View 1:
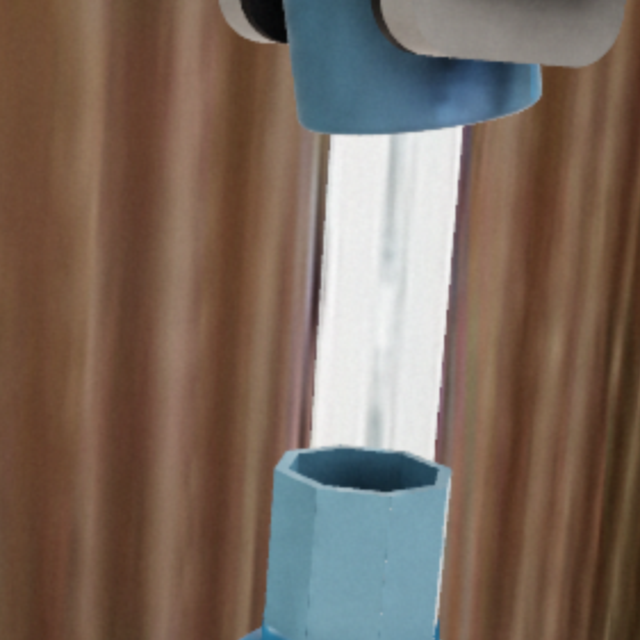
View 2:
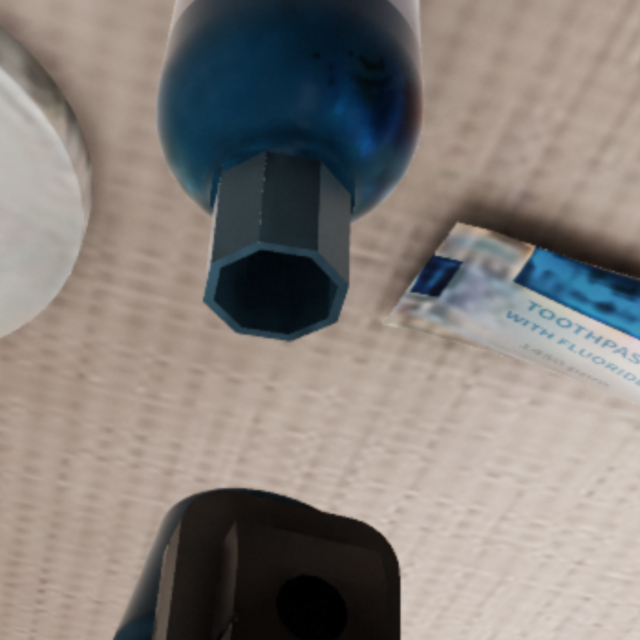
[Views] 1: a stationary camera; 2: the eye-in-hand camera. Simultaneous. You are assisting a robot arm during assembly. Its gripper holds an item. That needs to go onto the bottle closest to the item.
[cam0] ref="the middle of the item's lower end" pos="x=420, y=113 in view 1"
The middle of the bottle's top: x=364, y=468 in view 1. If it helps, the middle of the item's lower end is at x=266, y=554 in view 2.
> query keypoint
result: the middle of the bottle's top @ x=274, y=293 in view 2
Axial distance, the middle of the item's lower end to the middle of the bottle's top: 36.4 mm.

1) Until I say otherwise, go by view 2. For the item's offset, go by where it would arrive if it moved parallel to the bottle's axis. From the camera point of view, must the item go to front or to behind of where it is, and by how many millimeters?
To front, 2.2 mm
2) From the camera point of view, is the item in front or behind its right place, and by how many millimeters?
Behind, 2.2 mm
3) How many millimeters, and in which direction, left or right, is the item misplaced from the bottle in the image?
1.5 mm, right
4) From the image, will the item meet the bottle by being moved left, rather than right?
Yes
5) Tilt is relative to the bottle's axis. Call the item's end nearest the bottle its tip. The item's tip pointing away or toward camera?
away
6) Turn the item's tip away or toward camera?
toward
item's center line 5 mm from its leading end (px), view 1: x=414, y=60
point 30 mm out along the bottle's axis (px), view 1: x=387, y=176
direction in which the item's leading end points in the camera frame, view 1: [0.11, 0.93, 0.34]
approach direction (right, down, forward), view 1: [-0.08, 0.96, 0.25]
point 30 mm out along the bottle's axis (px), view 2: x=257, y=492
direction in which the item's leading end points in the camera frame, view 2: [0.24, -0.65, 0.73]
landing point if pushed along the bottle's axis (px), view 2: x=285, y=306
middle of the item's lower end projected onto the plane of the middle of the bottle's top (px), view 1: x=389, y=471
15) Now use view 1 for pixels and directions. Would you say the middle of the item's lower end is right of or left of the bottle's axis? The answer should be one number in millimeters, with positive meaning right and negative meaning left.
+2.7
